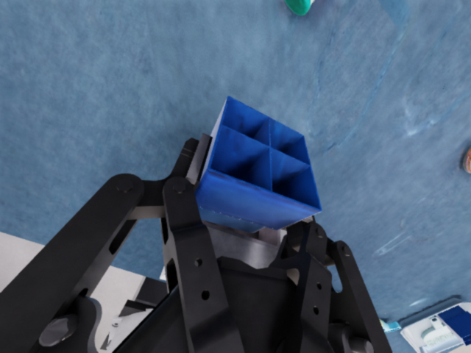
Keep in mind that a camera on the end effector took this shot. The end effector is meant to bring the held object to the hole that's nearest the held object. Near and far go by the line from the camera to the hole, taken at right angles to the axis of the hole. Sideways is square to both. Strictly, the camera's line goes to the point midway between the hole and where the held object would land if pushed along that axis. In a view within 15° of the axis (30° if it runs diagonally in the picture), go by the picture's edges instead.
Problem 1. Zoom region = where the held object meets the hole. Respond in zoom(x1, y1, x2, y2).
zoom(120, 110, 340, 330)
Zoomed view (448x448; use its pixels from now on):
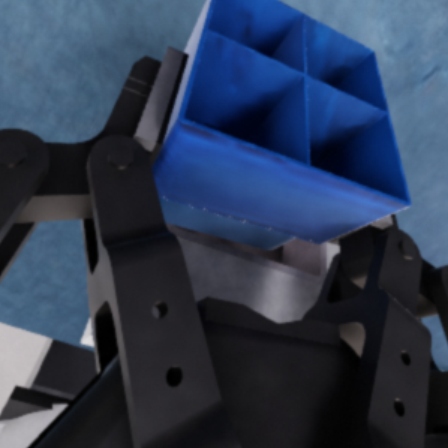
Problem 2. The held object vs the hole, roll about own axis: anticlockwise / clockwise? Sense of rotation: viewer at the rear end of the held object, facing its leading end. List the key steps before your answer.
Across its leading end, its midline runs from x=154, y=143 to x=283, y=187
Matched to the hole, that would run from x=156, y=138 to x=283, y=191
So it's rolled about 4° anticlockwise
=> Anticlockwise
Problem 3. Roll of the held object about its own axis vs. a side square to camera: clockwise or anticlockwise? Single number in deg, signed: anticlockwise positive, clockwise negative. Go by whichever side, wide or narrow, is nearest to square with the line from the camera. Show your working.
Across its leading end, its midline runs from x=154, y=143 to x=283, y=187
Square to the camera, that would run from x=171, y=119 to x=276, y=214
So it's rolled about 28° anticlockwise
=> 28
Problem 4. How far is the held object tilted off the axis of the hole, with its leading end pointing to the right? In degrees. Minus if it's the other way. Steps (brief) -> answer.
Leading end at x=223, y=166
50 mm back along its center line: x=287, y=95
If it were straight, that would be at x=285, y=93
The difference has a component of 2.5 px to the right
At about 3.23 px/mm, that's 2.5 / 3.23 = 0.8 mm
Its rear end leans asin(0.8 / 50) = 1° that way, so its leading end points to the left
=> -1
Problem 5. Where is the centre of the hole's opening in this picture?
x=261, y=182
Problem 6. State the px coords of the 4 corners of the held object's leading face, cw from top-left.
x=171, y=90, x=284, y=134, x=282, y=254, x=132, y=213
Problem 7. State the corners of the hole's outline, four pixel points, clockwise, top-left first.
x=211, y=103, x=321, y=152, x=320, y=277, x=173, y=226
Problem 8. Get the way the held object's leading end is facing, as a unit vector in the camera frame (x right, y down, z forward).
[-0.43, 0.52, 0.74]
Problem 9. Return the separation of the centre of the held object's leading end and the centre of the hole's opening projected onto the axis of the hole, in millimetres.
3.3
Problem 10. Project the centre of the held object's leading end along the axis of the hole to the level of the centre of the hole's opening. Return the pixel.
x=220, y=170
